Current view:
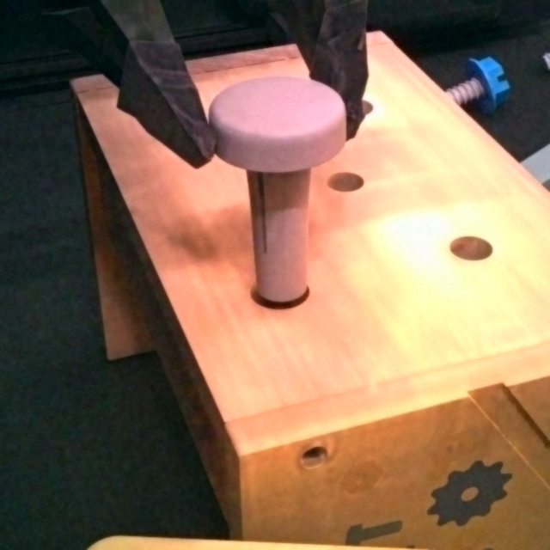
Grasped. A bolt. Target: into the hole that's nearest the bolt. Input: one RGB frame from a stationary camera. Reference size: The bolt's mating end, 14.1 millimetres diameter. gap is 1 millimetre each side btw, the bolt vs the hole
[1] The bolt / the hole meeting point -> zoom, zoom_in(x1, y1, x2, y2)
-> zoom_in(160, 140, 390, 370)
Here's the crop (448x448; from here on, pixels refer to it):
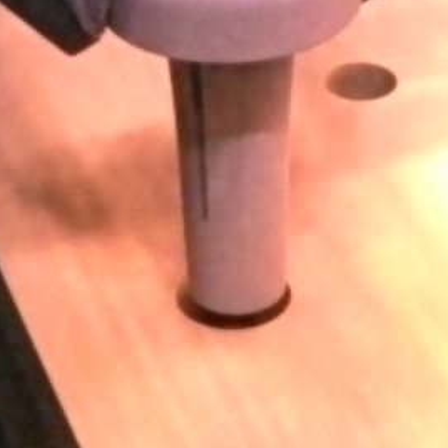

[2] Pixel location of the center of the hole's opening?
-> [232, 293]

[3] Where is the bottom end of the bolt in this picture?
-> [237, 287]

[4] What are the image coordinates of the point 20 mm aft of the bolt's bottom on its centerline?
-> [233, 167]

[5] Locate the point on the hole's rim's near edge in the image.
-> [233, 329]

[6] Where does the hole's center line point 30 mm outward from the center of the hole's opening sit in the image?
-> [231, 114]

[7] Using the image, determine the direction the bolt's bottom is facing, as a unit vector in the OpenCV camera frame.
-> [0.03, 0.81, 0.58]

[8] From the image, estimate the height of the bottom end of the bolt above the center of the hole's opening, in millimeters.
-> 2.3

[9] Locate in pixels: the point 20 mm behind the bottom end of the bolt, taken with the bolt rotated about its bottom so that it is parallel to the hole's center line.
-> [236, 168]

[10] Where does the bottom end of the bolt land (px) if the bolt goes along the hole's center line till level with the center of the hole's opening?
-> [237, 300]

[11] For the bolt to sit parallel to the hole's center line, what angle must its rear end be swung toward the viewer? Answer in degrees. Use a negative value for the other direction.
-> 0.5

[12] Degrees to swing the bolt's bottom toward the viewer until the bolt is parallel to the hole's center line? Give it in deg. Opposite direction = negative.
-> -0.5

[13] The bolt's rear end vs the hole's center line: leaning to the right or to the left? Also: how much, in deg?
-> 0.9 degrees left

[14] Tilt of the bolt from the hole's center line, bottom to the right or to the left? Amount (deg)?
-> 0.9 degrees right

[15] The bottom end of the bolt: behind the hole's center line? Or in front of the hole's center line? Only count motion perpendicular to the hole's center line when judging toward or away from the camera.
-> In front

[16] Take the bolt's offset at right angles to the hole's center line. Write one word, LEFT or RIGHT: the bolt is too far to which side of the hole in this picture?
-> RIGHT

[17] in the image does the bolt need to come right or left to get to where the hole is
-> left
